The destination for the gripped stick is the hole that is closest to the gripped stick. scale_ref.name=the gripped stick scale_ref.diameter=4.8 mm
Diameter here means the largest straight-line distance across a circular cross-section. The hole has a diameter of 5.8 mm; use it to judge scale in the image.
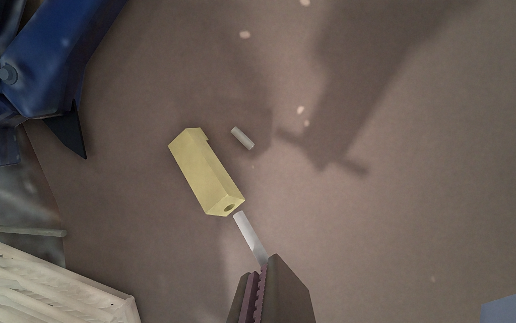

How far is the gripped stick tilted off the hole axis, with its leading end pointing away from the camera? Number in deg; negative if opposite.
-6
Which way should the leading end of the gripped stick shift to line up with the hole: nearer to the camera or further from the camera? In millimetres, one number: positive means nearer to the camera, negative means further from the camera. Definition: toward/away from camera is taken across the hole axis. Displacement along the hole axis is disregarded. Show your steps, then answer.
Leading end at (237, 213), hole at (229, 207)
Gap along the axis ≈ 6.1 mm
Pushed straight in, it lands at (230, 202)
Its miss has a component of 3.8 px nearer to the camera
Scale that way ≈ 0.82 px/mm
Offset = 3.8 / 0.82 = 4.6 mm
Answer: -4.6
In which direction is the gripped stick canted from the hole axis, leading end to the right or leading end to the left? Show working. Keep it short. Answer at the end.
Leading end at (237, 213)
20 mm back along its center line: (261, 256)
If it were straight, that would be at (263, 254)
The difference has a component of 2.5 px to the left
At about 2.56 px/mm, that's 2.5 / 2.56 = 1.0 mm
Its tail end leans asin(1.0 / 20) = 3° that way, so its leading end points to the right
Answer: right
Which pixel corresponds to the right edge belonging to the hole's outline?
(234, 204)
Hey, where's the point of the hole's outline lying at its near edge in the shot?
(228, 205)
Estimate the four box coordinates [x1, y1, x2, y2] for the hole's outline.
[223, 203, 234, 211]
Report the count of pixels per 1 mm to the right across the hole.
2.2
